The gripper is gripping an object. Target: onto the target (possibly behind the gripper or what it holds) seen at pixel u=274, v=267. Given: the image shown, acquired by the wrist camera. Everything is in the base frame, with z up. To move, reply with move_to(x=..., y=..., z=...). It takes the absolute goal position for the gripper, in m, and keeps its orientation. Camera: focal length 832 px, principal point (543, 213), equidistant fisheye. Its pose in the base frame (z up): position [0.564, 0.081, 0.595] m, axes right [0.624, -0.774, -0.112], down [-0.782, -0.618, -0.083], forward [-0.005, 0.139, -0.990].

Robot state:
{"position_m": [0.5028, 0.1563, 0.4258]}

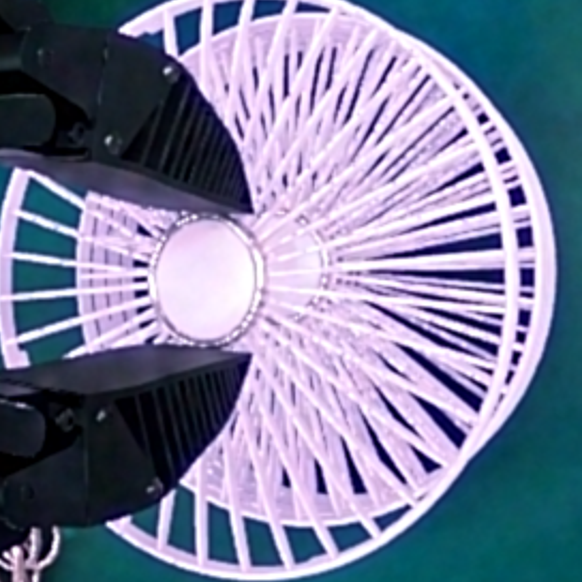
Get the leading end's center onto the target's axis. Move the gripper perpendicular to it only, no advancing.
move_to(x=0.5069, y=0.1573, z=0.4258)
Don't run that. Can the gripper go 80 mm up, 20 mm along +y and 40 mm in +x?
move_to(x=0.5428, y=0.1763, z=0.5058)
